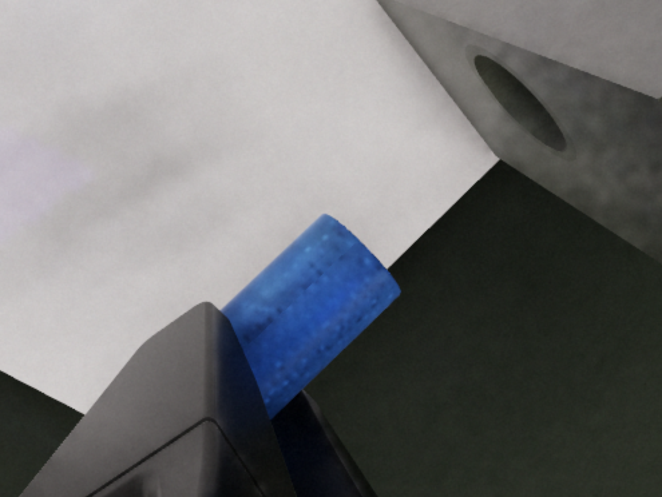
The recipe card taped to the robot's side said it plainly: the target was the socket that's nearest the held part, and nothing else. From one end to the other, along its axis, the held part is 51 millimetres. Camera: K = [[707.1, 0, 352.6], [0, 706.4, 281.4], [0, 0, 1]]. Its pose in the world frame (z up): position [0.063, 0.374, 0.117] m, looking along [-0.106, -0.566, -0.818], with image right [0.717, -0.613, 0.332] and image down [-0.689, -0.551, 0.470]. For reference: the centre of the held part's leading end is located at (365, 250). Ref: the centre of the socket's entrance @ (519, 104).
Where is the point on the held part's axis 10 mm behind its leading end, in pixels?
(310, 303)
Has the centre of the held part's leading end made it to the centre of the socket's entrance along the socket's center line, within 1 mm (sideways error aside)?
no
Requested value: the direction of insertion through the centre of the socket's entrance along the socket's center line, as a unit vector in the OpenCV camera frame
[0.72, -0.69, -0.11]
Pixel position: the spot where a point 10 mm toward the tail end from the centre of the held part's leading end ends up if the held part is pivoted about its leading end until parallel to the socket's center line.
(310, 302)
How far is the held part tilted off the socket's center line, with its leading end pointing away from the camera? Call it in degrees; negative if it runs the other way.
11
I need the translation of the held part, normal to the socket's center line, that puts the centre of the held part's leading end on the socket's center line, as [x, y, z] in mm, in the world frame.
[0.0, -0.3, 0.1]
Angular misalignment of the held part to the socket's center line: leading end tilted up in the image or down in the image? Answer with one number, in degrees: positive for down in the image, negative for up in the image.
0
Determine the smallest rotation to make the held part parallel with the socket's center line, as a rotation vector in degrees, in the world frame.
[0, -9, 6]
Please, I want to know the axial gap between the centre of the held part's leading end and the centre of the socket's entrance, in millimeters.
27.1
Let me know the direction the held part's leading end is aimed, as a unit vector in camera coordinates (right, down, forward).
[0.72, -0.69, 0.09]
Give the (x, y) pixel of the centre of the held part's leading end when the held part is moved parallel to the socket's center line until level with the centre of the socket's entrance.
(518, 102)
